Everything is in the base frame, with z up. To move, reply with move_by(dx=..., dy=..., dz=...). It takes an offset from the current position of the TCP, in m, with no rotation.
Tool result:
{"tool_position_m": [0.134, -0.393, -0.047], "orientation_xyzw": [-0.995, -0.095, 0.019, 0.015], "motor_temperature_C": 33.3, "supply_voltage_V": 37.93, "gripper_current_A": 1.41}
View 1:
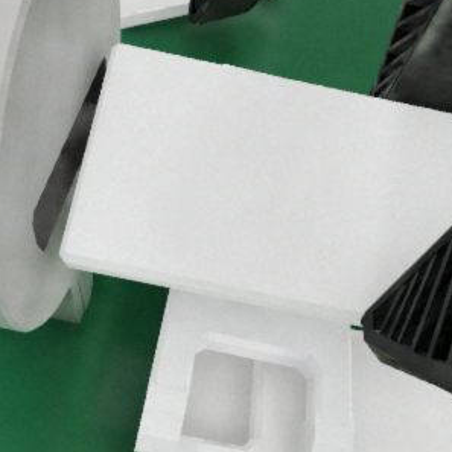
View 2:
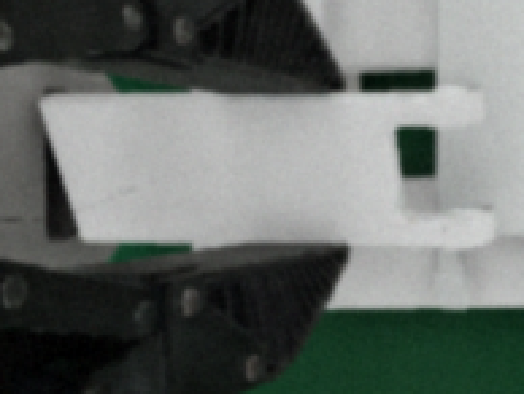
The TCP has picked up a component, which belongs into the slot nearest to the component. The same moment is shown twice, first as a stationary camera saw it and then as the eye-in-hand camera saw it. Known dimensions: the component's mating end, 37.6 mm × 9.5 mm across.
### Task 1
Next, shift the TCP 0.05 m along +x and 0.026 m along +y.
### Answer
move_by(dx=0.050, dy=0.026, dz=0.000)
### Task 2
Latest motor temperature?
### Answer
33.3 C
